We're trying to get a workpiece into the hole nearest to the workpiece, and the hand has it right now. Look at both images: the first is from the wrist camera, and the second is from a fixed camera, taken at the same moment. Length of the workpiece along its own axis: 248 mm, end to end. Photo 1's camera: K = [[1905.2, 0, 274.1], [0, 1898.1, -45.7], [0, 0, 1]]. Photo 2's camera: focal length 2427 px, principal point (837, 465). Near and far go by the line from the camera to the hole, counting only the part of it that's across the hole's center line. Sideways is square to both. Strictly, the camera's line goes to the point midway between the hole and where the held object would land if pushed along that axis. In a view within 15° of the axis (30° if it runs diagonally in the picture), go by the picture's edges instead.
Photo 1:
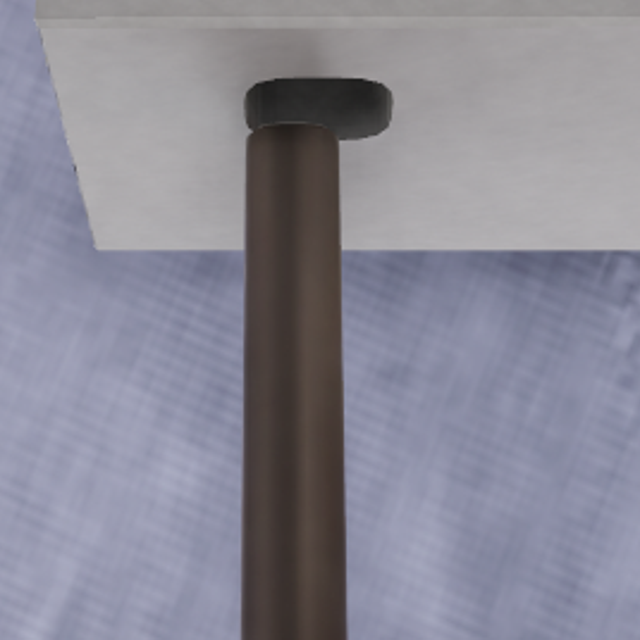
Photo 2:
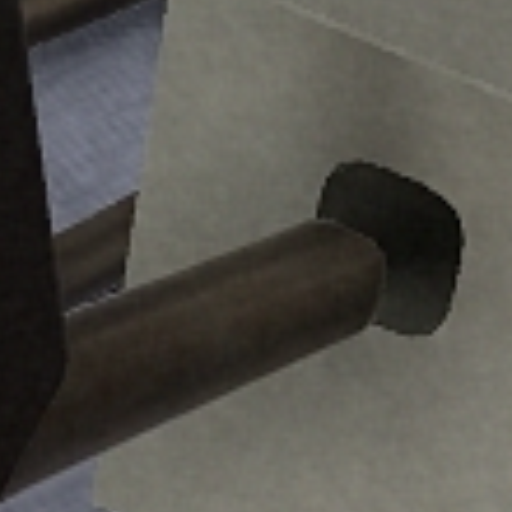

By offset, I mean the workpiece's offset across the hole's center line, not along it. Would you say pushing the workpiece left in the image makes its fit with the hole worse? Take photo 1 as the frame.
Yes
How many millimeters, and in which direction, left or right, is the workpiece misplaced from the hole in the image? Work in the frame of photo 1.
2 mm, left
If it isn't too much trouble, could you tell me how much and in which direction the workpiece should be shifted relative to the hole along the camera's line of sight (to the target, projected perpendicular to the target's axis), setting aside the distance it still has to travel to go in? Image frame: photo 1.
2 mm toward the camera
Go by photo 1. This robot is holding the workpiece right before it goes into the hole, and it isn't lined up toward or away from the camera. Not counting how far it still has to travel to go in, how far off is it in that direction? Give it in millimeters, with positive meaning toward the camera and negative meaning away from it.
-2 mm
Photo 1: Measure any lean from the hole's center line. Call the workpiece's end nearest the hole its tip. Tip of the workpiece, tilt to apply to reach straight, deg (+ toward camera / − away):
4°
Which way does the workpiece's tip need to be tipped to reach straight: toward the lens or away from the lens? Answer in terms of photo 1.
Toward the lens, by 4°.
